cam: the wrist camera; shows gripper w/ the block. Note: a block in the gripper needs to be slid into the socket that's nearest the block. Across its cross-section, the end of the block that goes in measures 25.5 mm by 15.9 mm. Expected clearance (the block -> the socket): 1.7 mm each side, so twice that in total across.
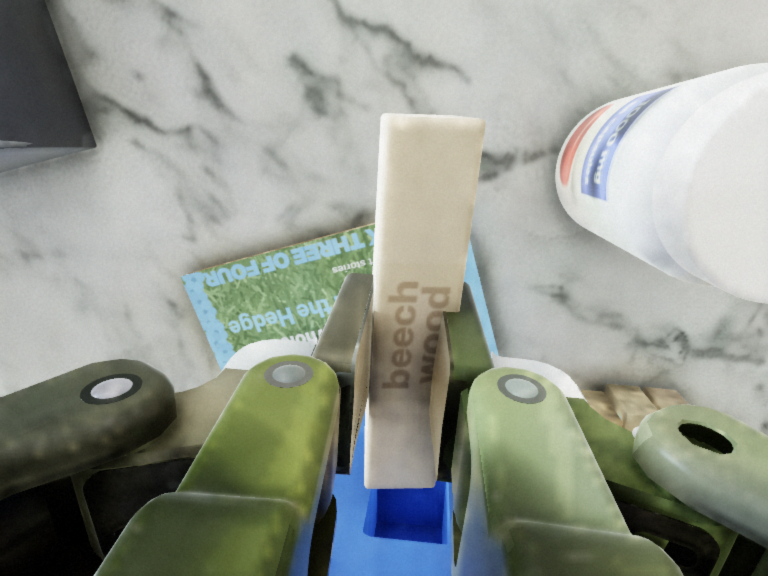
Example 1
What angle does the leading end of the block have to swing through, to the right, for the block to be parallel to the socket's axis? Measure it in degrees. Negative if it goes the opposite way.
+1
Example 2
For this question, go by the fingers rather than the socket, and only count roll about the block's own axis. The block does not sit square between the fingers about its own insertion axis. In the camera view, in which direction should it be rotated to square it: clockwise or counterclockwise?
Clockwise
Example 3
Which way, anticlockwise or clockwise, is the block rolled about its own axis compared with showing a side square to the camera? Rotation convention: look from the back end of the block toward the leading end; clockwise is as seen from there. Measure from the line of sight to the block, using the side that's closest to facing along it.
Anticlockwise
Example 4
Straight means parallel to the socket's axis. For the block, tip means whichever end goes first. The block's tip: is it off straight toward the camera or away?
Away, by 5°.
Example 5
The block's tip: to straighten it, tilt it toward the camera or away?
Toward, by 5°.
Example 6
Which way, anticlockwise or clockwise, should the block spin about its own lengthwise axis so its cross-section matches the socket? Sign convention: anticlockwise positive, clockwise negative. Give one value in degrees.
-9
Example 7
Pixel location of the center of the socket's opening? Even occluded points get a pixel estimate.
(409, 491)
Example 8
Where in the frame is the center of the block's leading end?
(396, 448)
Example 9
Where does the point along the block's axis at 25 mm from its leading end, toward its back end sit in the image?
(401, 357)
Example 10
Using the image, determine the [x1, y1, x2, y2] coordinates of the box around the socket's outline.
[361, 450, 450, 545]
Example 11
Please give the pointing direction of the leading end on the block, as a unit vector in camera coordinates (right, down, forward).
[-0.03, 0.92, 0.38]
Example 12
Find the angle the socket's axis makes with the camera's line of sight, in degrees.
48
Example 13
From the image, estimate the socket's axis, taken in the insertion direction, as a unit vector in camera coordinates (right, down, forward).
[-0.02, 0.95, 0.30]
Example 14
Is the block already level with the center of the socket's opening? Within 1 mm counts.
No
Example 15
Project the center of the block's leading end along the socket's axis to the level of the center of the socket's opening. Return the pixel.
(394, 490)
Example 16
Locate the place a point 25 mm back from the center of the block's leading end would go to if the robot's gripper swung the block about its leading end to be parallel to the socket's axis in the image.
(400, 353)
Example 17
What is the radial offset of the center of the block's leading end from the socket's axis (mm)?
4
